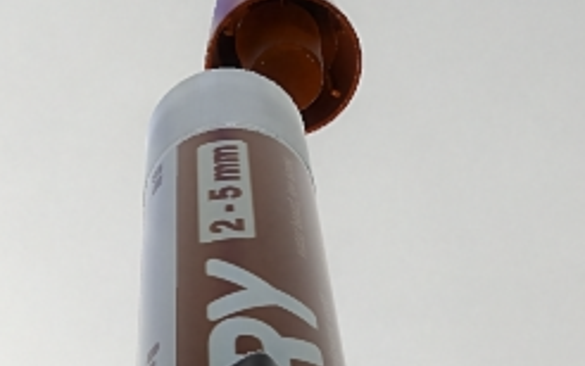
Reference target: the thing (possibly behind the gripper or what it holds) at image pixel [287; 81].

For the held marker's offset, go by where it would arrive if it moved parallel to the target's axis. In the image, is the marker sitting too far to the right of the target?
No

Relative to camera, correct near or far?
Near

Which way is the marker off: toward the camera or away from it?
Away from the camera, 0.7 mm.
